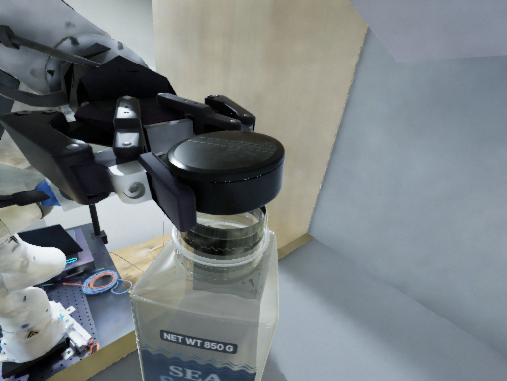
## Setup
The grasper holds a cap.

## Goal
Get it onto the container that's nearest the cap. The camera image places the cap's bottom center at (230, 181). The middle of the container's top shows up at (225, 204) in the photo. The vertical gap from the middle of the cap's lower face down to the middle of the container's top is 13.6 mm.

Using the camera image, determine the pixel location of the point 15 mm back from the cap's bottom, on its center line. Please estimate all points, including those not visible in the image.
(227, 155)

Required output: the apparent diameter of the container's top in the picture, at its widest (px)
91 px

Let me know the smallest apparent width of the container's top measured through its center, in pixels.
43 px

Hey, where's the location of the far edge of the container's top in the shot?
(227, 187)

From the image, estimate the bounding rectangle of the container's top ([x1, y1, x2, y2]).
[178, 187, 268, 230]

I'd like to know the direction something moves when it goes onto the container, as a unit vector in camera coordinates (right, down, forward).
[-0.14, 0.91, 0.38]

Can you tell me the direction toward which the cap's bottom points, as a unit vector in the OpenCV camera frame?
[0.01, 0.83, 0.56]

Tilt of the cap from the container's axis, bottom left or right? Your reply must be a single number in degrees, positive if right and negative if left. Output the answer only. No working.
+10

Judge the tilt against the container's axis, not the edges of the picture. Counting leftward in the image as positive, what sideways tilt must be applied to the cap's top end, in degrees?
-10°

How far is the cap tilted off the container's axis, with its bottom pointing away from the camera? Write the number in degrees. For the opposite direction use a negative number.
+10

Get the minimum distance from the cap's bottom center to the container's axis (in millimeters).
1.5 mm
